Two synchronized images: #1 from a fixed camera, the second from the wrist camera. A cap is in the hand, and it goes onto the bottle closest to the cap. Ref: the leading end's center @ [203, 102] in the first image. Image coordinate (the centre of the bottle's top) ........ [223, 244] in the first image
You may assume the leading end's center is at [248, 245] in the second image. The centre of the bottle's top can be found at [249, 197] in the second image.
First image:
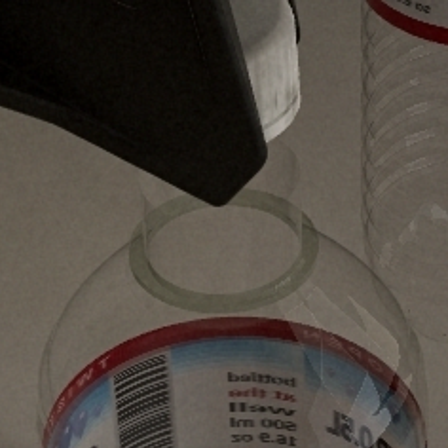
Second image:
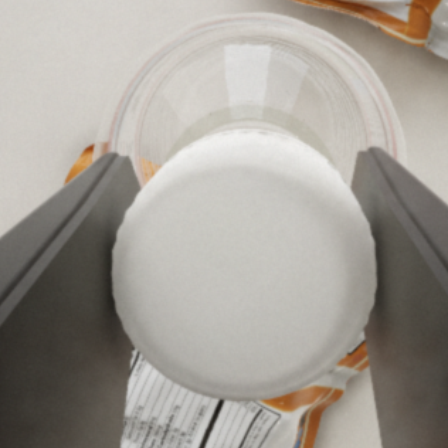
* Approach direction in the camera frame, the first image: [0.08, 0.74, 0.67]
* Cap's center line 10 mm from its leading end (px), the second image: [246, 268]
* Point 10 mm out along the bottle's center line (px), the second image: [249, 208]
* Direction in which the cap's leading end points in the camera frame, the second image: [-0.04, -0.23, 0.97]
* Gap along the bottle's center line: 27 mm
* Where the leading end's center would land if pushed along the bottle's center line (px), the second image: [250, 207]
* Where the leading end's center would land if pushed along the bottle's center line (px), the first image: [212, 243]
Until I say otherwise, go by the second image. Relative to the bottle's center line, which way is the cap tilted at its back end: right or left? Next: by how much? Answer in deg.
0°
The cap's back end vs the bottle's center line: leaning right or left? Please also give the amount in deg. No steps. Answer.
0°
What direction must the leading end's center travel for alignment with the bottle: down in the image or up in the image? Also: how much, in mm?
Up, 2 mm
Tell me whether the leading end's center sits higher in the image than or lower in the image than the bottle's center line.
Lower
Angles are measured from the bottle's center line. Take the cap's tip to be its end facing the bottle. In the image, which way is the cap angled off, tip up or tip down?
Tip up
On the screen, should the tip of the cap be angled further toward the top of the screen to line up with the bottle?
No
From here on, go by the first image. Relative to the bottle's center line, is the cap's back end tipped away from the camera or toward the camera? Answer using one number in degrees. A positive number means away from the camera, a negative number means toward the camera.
1
